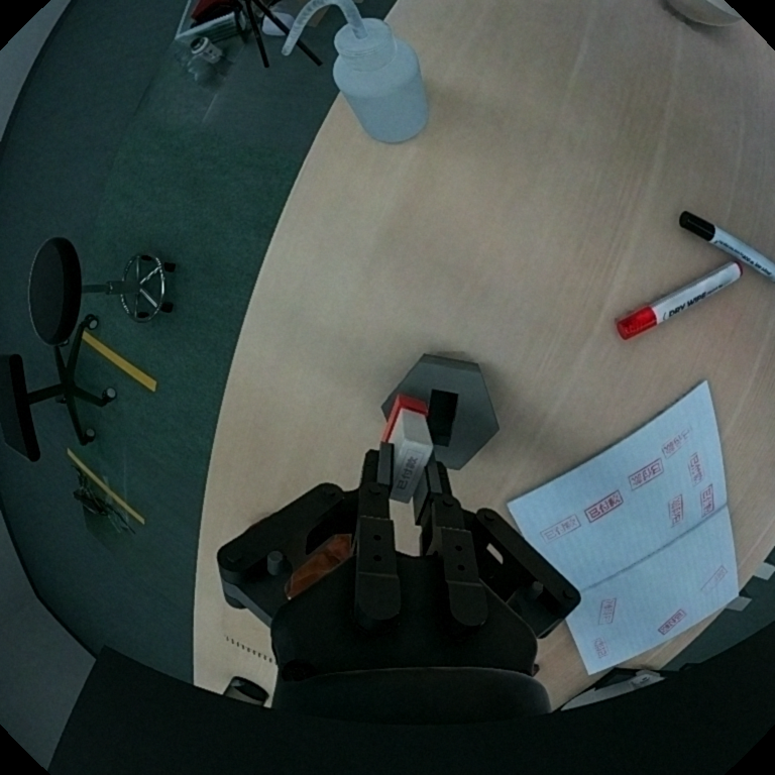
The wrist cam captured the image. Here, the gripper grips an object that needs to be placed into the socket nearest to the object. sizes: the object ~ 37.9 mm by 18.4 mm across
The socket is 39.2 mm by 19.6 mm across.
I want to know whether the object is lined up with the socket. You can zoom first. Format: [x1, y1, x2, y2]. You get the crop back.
[310, 350, 470, 510]
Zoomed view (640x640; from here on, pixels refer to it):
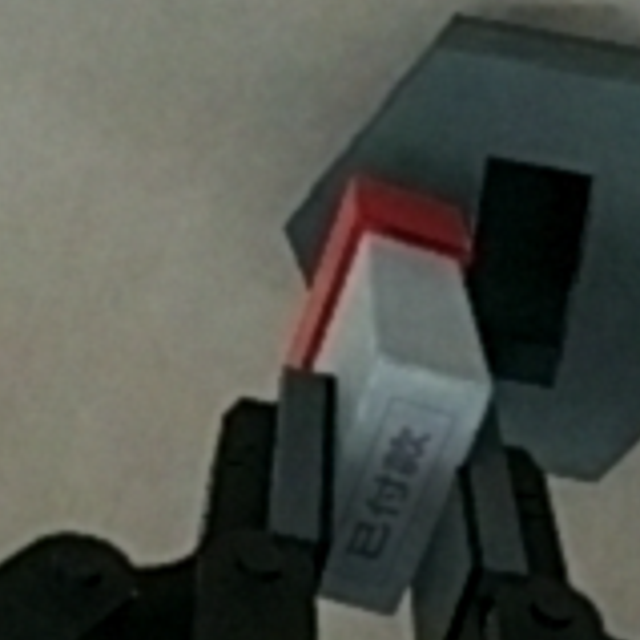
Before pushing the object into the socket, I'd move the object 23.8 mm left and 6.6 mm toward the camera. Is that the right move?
No. That move goes the wrong way. Tilt the object's rear end 11° left, pivoting on its leading end. Turn it 11° counterclockwise, as seen from its rear end. Move the object 23.8 mm right and 6.6 mm toward the camera. Then slide it straight in.
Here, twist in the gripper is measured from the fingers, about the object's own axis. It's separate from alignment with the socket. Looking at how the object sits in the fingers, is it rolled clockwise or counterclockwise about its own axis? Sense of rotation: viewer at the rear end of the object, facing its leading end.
clockwise
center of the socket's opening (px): (521, 275)
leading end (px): (367, 295)
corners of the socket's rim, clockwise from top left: (484, 154), (599, 175), (554, 389), (445, 368)
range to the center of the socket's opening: 24.2 cm
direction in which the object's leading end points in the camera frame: [0.00, -0.27, 0.96]
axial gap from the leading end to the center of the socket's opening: 12.9 mm
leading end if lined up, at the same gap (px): (517, 300)
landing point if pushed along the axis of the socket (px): (378, 271)
